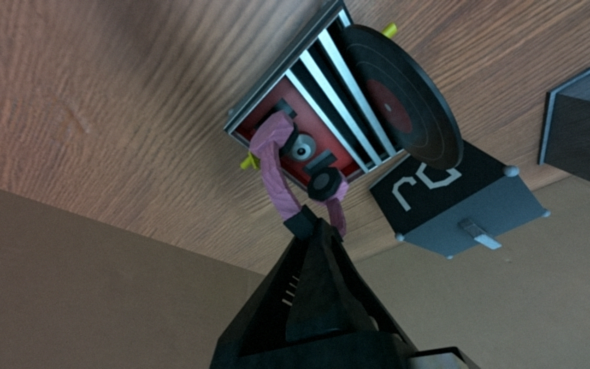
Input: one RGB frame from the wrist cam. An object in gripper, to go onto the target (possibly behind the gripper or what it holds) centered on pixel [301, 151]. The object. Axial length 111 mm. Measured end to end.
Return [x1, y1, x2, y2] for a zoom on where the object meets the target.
[260, 80, 380, 200]
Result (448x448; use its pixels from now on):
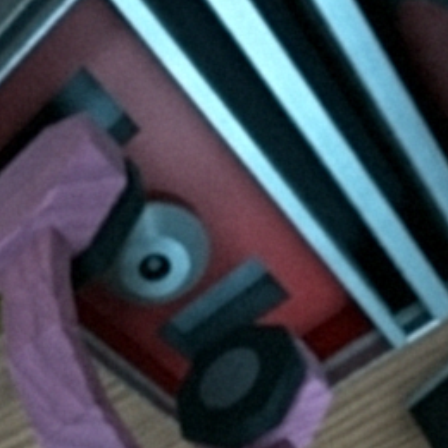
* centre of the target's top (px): [155, 267]
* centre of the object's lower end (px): [154, 275]
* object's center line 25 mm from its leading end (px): [163, 323]
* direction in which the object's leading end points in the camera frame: [-0.07, -0.67, 0.74]
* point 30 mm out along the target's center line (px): [169, 323]
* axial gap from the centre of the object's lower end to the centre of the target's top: 0.9 cm
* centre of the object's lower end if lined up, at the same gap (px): [158, 282]
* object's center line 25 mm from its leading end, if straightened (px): [166, 324]
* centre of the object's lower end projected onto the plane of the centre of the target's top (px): [151, 261]
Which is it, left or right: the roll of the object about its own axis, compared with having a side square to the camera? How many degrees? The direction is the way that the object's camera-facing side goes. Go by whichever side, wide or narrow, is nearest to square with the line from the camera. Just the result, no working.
31 degrees left
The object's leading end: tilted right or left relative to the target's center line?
right
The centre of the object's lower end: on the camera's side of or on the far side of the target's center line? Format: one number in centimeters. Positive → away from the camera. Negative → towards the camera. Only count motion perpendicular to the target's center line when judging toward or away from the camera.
-0.3
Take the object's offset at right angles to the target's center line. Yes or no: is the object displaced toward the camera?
Yes
